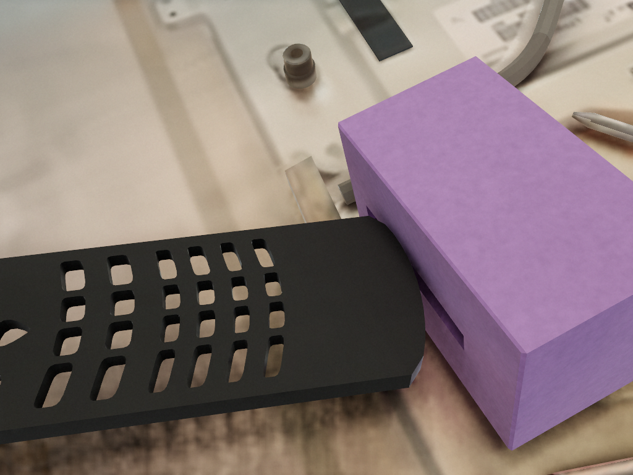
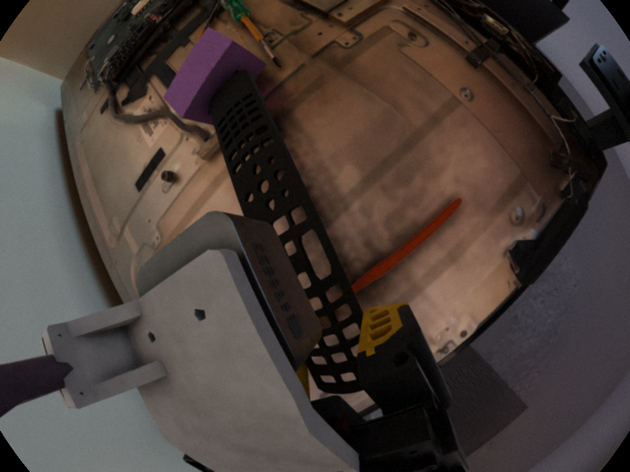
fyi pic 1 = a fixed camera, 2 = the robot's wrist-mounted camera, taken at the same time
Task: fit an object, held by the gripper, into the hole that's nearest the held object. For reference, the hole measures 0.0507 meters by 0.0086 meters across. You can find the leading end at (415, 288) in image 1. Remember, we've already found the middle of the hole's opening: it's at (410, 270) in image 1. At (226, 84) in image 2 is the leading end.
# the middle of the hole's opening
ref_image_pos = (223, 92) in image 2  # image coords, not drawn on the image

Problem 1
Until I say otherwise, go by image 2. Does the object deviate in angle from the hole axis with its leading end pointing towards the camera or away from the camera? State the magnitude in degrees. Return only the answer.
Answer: away, 8°

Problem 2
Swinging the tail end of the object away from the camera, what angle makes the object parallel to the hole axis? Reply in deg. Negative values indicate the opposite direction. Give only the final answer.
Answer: 8

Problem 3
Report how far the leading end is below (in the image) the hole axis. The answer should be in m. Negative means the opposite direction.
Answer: -0.0079

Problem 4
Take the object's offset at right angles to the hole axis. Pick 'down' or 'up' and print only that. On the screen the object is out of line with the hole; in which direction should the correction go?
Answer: down

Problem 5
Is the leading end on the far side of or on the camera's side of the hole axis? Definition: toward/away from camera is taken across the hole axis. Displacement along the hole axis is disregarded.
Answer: camera's side

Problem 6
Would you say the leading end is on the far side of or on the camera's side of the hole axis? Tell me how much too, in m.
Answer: camera's side, 0.0075 m

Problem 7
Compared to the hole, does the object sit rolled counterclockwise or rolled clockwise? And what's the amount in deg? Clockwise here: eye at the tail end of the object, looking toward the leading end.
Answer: 0°

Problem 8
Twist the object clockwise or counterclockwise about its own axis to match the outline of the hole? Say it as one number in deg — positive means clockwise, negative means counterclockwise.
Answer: 0

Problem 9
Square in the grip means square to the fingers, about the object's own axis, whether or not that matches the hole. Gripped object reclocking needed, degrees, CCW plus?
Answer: -11°

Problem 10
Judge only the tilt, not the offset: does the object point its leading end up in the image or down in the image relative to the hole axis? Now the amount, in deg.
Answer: up, 18°

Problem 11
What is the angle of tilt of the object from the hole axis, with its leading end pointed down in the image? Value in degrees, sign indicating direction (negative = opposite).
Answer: -18
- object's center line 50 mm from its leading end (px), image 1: (219, 314)
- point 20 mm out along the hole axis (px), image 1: (346, 304)
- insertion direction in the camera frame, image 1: [0.89, -0.45, 0.11]
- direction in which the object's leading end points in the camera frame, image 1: [0.99, -0.12, 0.08]
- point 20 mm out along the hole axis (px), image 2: (234, 102)
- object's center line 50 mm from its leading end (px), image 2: (240, 121)
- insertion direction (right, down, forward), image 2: [-0.69, -0.71, 0.13]
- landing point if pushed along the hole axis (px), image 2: (224, 83)
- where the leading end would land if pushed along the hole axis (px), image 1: (427, 282)

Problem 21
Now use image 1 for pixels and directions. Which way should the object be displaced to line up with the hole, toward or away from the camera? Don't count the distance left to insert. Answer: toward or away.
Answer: away

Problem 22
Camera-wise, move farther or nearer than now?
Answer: Farther
